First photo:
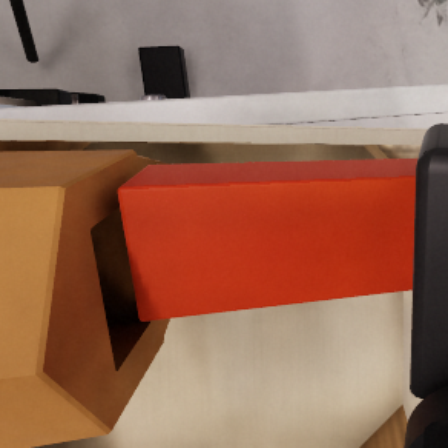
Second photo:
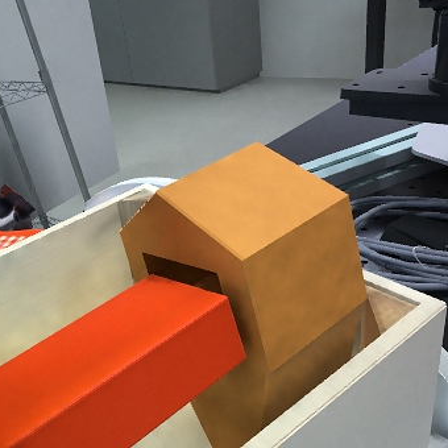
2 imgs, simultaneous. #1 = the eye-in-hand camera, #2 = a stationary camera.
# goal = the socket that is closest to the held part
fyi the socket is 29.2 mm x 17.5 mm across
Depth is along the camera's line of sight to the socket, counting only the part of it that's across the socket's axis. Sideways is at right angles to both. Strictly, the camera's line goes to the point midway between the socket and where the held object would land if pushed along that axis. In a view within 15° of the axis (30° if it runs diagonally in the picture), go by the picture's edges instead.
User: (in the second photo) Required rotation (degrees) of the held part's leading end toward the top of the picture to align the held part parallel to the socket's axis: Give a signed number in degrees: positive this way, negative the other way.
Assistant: -1.2
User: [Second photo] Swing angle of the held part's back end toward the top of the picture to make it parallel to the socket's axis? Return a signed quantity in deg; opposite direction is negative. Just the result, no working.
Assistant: 1.2
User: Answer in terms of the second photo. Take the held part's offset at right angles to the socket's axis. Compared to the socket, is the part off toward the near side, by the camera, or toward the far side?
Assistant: Toward the near side, 6 mm.
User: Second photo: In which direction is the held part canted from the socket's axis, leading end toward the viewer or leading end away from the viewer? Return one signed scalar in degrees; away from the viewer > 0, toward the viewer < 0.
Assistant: -1.1
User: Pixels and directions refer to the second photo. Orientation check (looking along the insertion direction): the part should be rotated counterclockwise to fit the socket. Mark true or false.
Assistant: False
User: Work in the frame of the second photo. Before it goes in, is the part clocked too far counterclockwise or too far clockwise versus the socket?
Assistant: counterclockwise
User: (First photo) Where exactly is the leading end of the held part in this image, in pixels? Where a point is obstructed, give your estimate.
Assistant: (142, 240)
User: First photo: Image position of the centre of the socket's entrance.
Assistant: (124, 281)
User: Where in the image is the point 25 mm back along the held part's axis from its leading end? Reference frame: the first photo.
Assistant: (278, 231)
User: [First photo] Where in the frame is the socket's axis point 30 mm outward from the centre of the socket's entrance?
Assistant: (286, 267)
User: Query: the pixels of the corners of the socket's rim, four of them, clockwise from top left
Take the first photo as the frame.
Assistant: (89, 228), (132, 197), (151, 321), (116, 373)
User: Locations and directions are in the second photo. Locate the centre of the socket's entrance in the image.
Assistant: (184, 292)
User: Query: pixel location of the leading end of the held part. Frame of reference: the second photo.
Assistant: (196, 312)
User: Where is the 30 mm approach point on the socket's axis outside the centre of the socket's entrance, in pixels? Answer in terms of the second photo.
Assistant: (85, 353)
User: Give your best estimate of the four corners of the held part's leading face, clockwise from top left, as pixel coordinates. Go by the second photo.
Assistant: (152, 272), (228, 295), (248, 359), (170, 325)
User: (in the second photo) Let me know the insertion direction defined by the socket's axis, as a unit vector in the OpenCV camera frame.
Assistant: [0.82, -0.39, 0.42]
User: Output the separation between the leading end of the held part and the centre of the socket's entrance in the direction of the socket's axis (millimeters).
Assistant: 4
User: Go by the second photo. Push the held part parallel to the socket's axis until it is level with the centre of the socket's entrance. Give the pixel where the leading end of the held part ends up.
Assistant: (207, 305)
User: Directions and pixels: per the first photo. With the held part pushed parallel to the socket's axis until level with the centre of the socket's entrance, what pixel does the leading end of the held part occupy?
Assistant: (121, 242)
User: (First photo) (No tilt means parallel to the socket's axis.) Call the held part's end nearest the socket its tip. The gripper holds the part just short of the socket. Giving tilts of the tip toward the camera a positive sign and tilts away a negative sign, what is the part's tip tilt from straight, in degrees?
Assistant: +1.6°
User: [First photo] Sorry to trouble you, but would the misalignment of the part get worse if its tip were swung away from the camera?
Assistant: No
